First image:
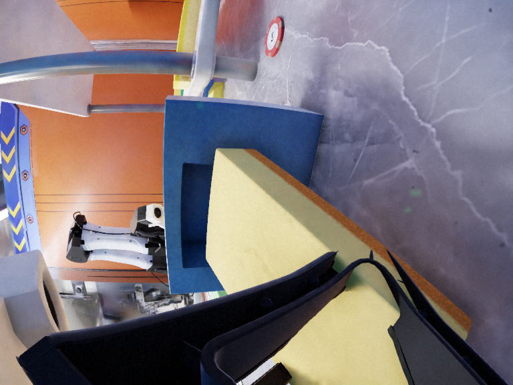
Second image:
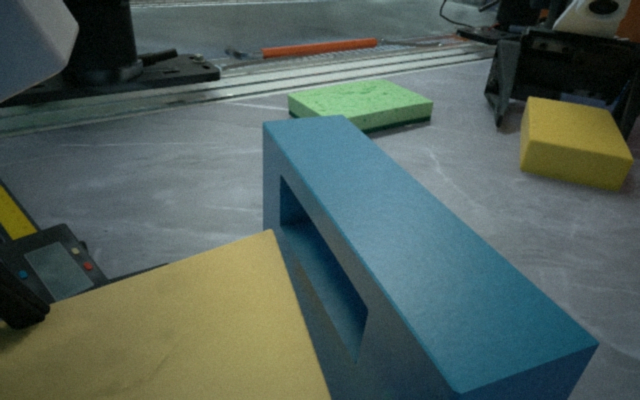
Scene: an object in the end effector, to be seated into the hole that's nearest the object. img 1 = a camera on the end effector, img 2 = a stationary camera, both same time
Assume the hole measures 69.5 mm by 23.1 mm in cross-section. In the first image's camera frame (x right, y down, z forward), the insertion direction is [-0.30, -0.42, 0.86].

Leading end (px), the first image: (226, 207)
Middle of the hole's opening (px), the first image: (200, 221)
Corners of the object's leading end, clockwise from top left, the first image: (213, 147), (255, 146), (237, 250), (204, 258)
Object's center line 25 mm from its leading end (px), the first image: (250, 235)
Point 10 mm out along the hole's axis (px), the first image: (202, 231)
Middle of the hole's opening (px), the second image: (313, 256)
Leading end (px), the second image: (305, 319)
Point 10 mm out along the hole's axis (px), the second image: (282, 262)
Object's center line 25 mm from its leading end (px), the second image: (224, 349)
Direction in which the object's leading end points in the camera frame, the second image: [0.94, -0.31, 0.13]
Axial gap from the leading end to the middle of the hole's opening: 6.8 mm
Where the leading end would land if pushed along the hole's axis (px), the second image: (326, 314)
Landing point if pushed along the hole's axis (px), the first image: (224, 201)
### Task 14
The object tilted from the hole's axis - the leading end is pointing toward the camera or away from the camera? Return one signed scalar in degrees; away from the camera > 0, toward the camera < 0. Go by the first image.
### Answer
-9
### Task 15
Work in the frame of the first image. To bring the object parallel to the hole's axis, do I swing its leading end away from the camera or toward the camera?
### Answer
Away
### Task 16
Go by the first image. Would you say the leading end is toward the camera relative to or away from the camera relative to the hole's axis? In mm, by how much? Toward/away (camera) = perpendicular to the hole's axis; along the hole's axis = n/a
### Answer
8.0 mm toward
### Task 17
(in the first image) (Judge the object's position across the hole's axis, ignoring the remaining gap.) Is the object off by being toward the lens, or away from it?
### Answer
Toward the lens, 8.0 mm.
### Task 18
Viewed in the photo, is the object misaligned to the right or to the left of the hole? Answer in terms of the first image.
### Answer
Right
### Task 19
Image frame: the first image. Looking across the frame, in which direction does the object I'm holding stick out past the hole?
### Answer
To the right.
